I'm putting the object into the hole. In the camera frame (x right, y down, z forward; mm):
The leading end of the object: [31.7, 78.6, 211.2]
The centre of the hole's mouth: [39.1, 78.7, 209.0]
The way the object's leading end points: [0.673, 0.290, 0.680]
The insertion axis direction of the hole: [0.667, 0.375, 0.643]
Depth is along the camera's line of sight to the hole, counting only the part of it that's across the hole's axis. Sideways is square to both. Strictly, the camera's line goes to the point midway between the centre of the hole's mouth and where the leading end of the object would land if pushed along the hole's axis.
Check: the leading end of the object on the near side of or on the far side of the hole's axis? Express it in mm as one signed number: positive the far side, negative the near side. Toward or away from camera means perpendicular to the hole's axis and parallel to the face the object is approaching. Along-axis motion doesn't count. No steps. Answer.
6.8

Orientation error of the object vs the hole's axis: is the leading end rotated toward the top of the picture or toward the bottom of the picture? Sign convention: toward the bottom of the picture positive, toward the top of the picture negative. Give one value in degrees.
-5.2

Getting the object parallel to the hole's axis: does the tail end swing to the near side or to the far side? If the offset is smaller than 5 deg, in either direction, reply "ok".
ok
